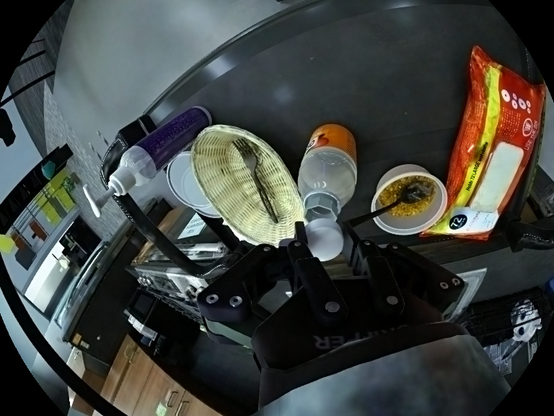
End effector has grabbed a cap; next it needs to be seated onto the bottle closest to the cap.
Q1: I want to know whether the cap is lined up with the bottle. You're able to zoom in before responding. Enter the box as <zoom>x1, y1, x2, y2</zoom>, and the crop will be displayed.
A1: <zoom>280, 190, 380, 290</zoom>
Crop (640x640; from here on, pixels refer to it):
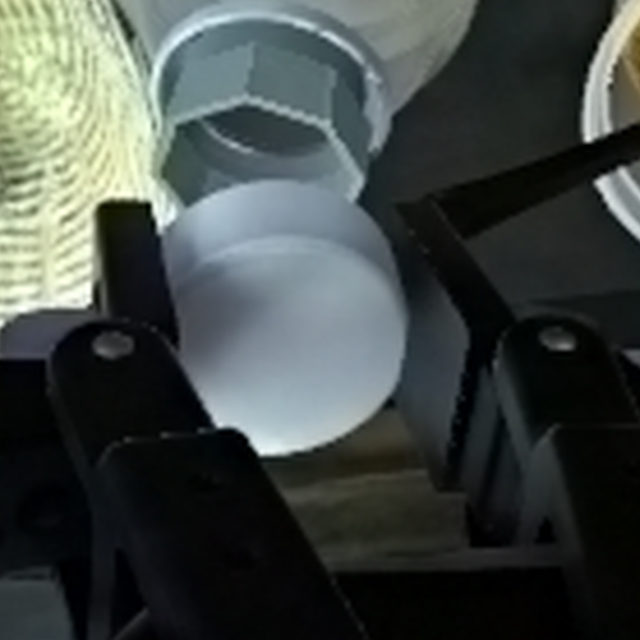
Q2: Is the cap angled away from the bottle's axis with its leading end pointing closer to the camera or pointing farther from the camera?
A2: farther
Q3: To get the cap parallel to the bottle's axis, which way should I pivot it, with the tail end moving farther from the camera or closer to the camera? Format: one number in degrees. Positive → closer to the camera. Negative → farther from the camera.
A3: -17
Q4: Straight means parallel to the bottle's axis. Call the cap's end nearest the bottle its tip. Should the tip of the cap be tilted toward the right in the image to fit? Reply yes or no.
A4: yes
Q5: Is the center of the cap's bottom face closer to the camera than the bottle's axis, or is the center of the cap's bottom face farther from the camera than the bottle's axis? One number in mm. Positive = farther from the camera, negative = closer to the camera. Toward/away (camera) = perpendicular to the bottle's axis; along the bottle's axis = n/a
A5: 10.0
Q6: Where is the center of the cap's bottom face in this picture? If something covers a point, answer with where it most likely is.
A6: (267, 291)
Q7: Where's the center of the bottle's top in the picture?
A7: (256, 178)
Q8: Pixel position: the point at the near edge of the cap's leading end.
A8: (280, 179)
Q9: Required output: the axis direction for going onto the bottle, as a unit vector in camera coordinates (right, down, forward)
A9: [0.28, -0.68, 0.68]
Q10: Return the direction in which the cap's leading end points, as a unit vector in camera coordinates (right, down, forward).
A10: [0.09, -0.47, 0.88]
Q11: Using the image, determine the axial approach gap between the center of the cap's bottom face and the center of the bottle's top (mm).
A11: 10.2 mm
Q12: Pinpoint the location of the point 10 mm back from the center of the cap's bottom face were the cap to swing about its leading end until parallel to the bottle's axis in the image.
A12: (256, 352)
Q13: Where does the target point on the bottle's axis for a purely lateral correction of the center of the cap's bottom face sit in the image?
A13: (245, 236)
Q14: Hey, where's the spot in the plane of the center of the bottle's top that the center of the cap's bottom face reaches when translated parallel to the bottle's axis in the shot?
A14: (277, 233)
